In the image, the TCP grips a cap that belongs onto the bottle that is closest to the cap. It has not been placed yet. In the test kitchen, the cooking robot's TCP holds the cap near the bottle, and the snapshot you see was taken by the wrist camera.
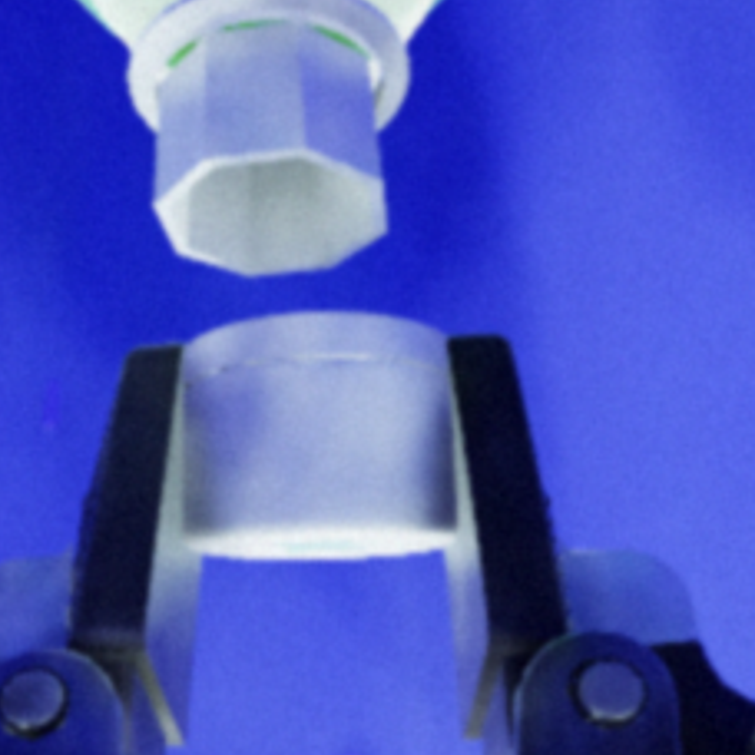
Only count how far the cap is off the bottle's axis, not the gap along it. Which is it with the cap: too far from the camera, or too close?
Too far from the camera, 11 mm.
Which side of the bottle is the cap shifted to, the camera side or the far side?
The far side, 11 mm.
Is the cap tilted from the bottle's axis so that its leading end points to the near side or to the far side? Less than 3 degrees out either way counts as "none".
Near side
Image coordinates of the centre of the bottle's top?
(274, 218)
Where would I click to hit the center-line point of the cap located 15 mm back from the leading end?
(321, 492)
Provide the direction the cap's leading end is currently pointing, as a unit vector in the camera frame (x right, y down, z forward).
[-0.01, -0.95, 0.30]
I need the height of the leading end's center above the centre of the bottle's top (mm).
11
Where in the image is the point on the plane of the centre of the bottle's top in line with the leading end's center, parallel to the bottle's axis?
(313, 268)
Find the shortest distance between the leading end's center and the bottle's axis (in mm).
12
